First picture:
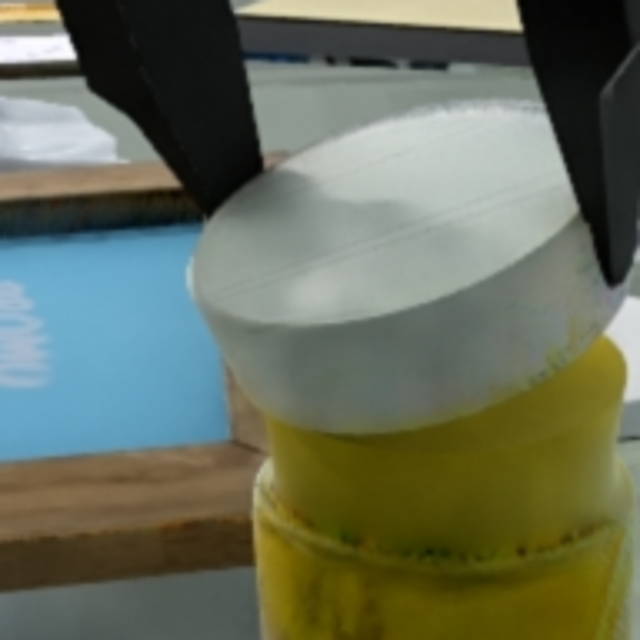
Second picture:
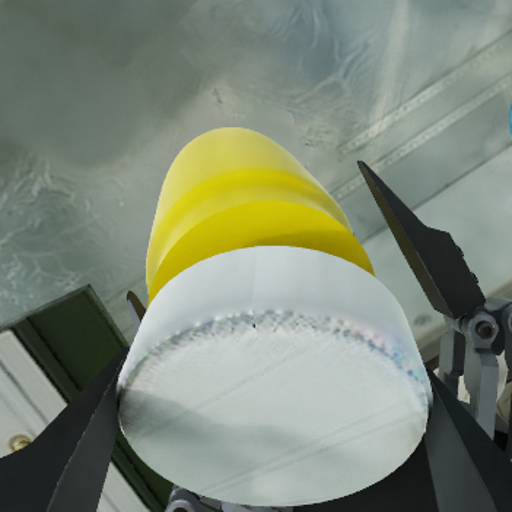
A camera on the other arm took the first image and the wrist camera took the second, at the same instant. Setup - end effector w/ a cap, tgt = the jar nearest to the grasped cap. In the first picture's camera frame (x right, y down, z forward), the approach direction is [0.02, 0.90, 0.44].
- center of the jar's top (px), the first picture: (441, 363)
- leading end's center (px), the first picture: (427, 303)
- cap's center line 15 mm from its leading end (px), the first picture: (397, 211)
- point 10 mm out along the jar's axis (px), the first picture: (440, 300)
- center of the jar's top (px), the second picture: (267, 313)
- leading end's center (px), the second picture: (275, 356)
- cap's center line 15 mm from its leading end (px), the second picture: (274, 416)
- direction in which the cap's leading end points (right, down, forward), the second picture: [0.00, -0.57, 0.82]
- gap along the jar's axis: 11.2 mm
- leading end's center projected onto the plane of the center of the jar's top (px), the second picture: (267, 330)
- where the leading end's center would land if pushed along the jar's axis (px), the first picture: (427, 375)

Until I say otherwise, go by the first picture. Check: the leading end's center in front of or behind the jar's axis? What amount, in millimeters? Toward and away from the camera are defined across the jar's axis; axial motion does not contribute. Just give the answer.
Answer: in front, 4.0 mm

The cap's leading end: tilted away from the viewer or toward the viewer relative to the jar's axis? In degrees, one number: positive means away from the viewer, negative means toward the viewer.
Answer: 8.9

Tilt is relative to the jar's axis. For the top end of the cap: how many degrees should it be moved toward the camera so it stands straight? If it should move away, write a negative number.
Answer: -8.9°

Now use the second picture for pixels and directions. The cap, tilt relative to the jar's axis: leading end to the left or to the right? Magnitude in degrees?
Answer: right, 12.7°
